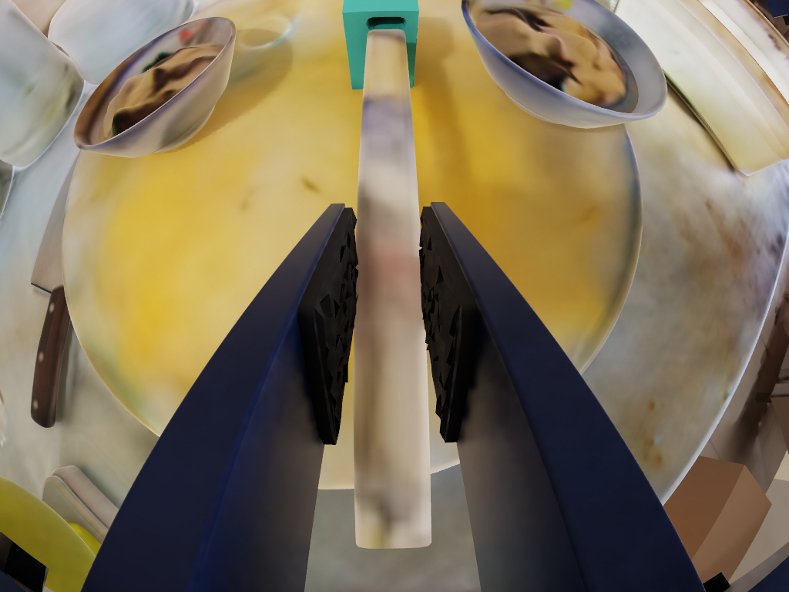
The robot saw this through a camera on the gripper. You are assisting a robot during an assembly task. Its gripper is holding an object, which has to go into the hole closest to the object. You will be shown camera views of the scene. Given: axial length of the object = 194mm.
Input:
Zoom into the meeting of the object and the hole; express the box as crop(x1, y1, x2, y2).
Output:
crop(300, 0, 450, 150)
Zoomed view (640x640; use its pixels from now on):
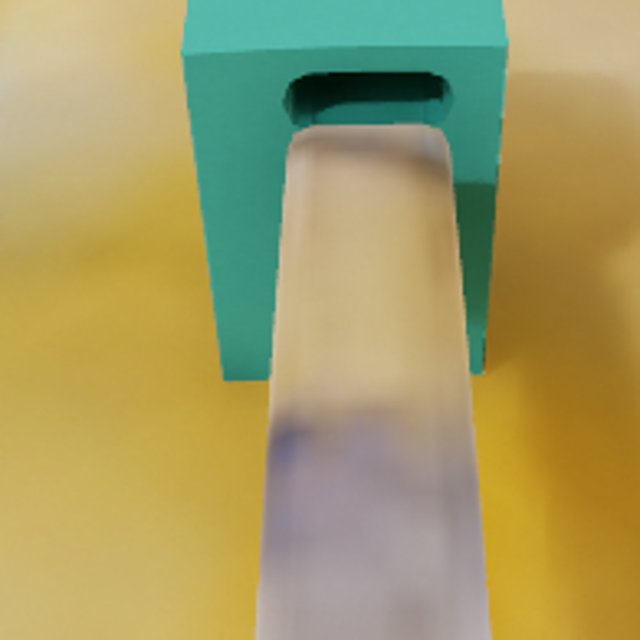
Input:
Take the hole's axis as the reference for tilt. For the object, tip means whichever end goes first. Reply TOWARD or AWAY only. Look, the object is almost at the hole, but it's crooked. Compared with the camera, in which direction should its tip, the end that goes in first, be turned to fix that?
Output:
TOWARD
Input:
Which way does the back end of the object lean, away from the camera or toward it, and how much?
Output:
Toward the camera, 8 degrees.
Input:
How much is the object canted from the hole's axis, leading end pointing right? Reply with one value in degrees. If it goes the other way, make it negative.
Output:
1
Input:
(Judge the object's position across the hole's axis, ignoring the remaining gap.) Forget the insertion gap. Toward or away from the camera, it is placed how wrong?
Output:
Too much toward the camera
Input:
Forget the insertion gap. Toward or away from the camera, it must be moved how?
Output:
Away from the camera
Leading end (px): (368,149)
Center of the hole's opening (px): (368,100)
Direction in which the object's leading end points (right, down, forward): [-0.02, -0.94, 0.34]
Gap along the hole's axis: 15 mm
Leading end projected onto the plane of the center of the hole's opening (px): (366,83)
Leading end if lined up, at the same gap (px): (370,167)
